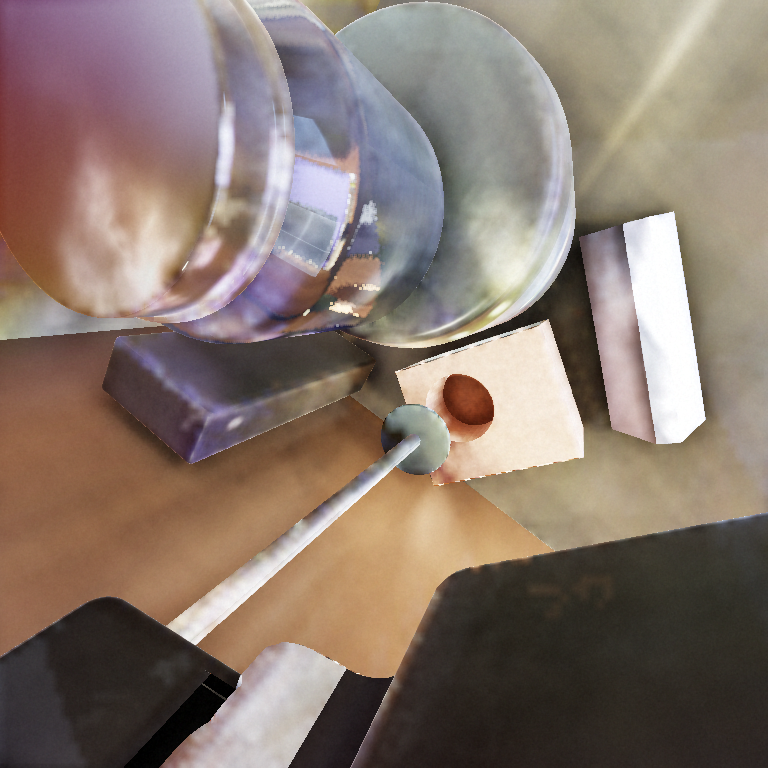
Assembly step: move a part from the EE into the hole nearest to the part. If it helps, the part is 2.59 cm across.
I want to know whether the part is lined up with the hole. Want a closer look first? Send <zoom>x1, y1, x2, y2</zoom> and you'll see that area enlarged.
<zoom>250, 220, 550, 520</zoom>
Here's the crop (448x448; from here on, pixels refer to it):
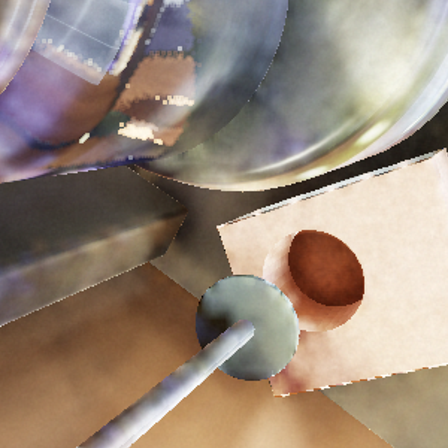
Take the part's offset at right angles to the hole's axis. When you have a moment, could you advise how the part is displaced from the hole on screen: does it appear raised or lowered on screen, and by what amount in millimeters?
Lowered, 4.0 mm
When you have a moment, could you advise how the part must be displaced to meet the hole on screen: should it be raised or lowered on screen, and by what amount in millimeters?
Raised, 4.0 mm
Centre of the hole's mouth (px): (311, 281)
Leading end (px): (247, 326)
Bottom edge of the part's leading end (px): (246, 378)
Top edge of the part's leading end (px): (248, 273)
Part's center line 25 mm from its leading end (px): (206, 360)
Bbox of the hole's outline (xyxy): [262, 230, 364, 331]
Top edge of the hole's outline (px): (313, 230)
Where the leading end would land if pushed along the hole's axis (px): (286, 292)
